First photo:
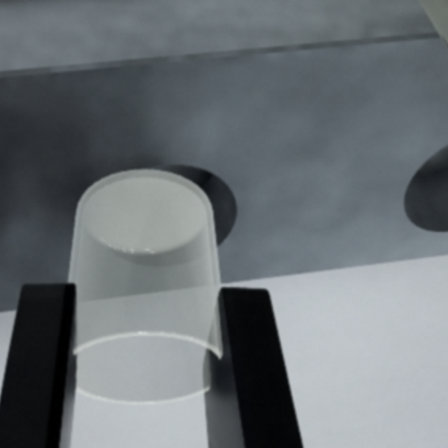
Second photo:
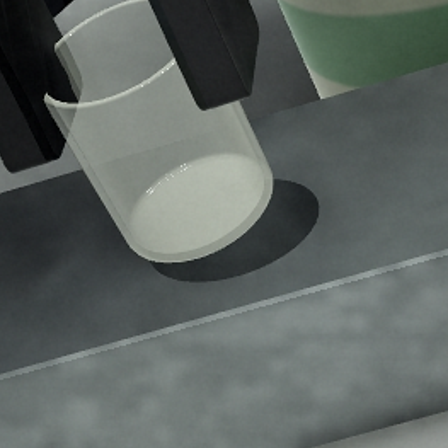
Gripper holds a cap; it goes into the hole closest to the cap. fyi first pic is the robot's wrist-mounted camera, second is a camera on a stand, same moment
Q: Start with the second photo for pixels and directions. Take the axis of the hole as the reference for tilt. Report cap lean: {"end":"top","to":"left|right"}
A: {"end":"top","to":"left"}
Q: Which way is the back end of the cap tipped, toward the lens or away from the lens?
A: Toward the lens
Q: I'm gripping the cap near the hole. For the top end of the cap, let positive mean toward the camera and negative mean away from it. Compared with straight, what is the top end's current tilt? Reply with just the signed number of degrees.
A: 7
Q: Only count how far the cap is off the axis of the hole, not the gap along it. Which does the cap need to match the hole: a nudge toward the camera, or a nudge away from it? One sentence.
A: It needs a nudge toward the camera.
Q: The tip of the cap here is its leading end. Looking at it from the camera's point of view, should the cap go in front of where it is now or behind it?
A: front
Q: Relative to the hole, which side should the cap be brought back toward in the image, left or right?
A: Right
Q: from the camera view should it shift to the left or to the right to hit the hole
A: to the right
